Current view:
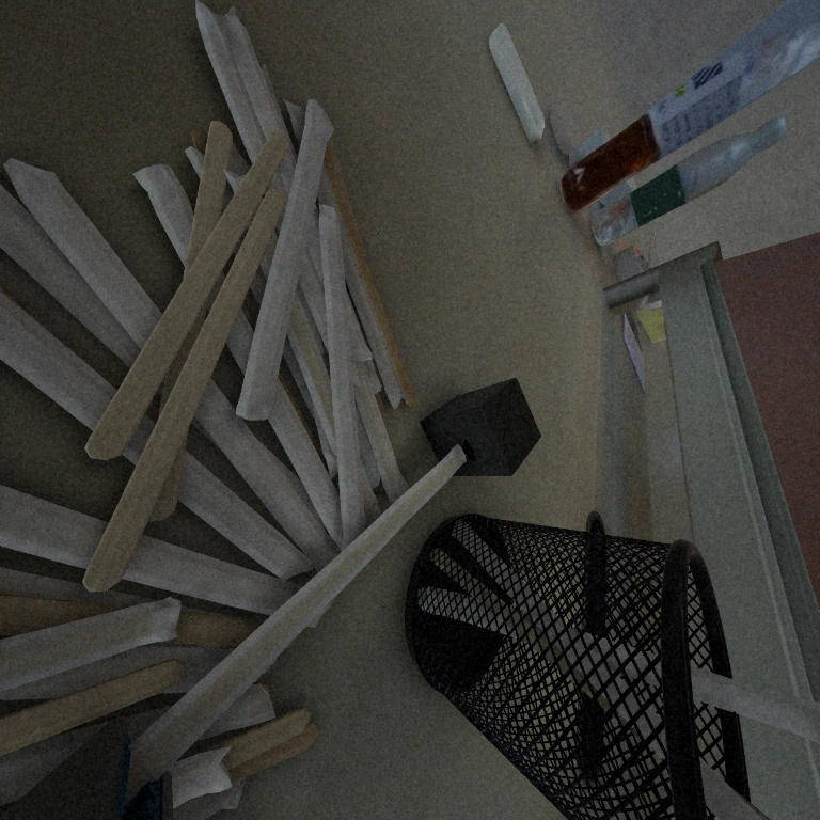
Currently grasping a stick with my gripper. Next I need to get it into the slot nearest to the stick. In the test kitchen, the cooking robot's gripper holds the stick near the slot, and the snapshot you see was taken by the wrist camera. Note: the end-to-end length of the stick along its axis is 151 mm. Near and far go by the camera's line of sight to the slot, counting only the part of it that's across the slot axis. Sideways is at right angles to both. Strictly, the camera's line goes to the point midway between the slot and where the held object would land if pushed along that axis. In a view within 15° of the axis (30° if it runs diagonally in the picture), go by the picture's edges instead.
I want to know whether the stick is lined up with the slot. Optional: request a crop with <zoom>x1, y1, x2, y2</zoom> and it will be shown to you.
<zoom>390, 400, 500, 510</zoom>
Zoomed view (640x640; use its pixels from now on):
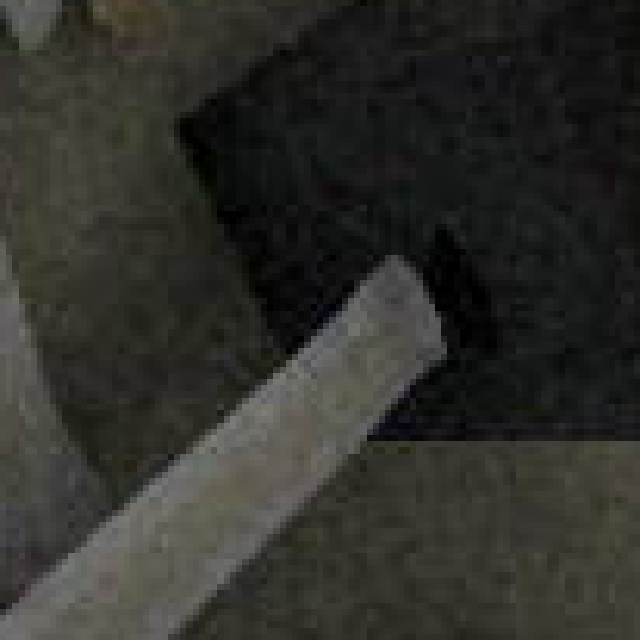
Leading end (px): (423, 301)
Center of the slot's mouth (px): (463, 292)
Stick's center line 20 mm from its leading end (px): (289, 430)
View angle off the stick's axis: 47.7°
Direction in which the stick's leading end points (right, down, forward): [0.66, -0.41, 0.63]
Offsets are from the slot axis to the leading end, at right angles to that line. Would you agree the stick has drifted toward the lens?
No
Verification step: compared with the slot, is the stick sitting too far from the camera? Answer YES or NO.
YES
